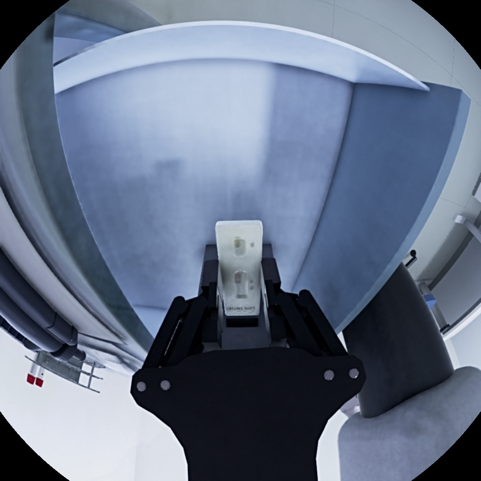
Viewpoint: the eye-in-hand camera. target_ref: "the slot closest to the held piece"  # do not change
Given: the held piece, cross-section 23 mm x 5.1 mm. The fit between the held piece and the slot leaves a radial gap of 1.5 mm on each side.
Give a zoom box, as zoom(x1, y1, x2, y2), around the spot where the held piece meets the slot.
zoom(140, 210, 300, 370)
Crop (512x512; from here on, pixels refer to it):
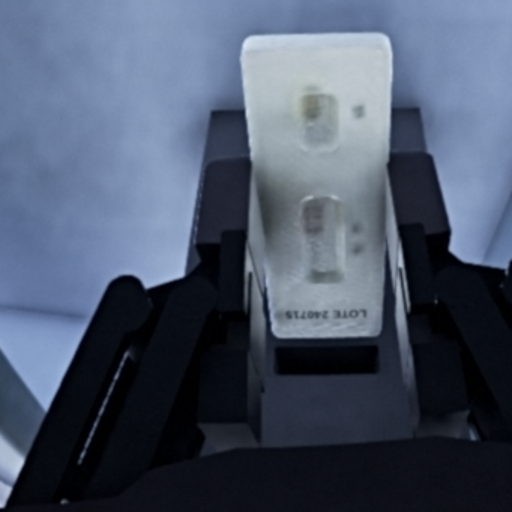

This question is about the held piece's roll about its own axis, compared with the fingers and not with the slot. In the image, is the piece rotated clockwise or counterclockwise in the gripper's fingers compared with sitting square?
clockwise

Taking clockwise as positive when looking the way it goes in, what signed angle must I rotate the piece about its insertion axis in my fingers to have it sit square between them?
-2°

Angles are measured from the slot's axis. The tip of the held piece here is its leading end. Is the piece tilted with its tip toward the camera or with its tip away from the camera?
It's tilted 10° with its tip toward the camera.

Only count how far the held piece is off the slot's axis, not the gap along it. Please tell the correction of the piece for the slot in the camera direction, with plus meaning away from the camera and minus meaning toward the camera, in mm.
+3 mm

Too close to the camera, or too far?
Too close.

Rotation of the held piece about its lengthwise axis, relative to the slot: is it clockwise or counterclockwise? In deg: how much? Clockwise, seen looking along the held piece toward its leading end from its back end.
0°

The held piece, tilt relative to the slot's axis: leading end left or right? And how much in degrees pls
right, 1°

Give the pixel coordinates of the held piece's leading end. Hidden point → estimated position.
[327, 329]

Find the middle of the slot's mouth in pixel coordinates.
[326, 360]

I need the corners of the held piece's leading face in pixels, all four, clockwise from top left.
[274, 321], [379, 319], [380, 337], [273, 338]

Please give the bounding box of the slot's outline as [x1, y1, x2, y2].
[273, 345, 380, 374]

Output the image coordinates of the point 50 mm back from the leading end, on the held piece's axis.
[319, 138]

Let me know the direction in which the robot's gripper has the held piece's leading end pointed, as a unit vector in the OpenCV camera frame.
[0.03, 0.86, 0.51]

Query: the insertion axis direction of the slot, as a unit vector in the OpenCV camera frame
[0.01, 0.75, 0.66]

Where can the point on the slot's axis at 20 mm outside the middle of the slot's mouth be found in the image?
[326, 321]

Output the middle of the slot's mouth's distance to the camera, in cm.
16.4 cm

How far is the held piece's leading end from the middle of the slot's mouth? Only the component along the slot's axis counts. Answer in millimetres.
22 mm

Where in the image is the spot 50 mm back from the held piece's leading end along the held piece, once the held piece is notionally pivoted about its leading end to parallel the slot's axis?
[325, 175]

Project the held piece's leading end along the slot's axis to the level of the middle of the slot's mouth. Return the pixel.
[327, 372]
